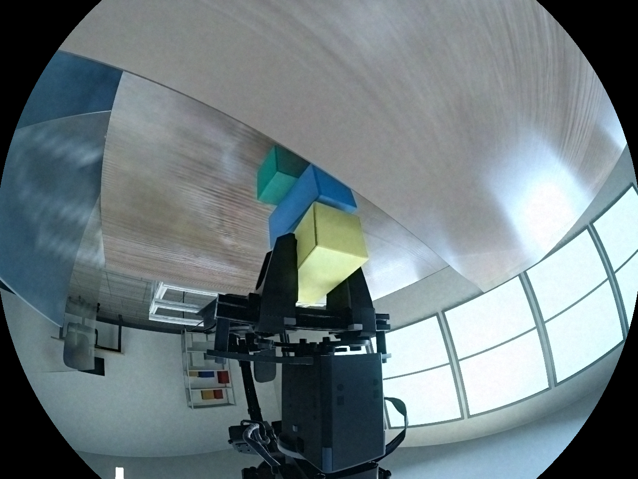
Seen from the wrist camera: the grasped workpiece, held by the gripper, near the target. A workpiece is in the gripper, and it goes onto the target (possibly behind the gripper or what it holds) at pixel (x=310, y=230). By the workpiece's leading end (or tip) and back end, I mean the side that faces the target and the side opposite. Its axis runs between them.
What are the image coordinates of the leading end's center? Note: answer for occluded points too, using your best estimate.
(312,241)
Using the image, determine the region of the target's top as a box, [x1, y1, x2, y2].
[269, 194, 359, 255]
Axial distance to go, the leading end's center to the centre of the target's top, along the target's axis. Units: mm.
8 mm
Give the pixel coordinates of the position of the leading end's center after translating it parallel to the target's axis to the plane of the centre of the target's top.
(310,230)
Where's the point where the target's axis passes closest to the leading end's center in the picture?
(312,241)
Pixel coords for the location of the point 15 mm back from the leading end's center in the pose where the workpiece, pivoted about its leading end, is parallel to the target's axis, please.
(316,263)
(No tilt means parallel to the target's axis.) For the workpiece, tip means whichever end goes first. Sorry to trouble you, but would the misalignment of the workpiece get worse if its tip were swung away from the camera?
Yes
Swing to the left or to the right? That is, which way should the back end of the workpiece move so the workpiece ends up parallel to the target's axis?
right
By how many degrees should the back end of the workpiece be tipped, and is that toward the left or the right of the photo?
7°, toward the right.
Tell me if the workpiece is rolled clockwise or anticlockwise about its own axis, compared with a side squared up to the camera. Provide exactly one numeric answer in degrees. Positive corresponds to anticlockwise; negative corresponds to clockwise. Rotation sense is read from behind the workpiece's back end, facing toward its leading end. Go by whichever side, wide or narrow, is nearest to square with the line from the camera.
-28
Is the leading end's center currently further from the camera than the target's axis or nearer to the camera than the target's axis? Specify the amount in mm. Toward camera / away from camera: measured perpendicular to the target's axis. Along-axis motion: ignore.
0 mm
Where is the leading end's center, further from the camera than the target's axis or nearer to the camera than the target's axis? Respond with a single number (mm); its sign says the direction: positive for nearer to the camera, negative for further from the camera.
0
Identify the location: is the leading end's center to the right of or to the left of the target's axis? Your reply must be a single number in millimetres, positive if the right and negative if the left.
0
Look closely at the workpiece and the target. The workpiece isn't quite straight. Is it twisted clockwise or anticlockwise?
anticlockwise
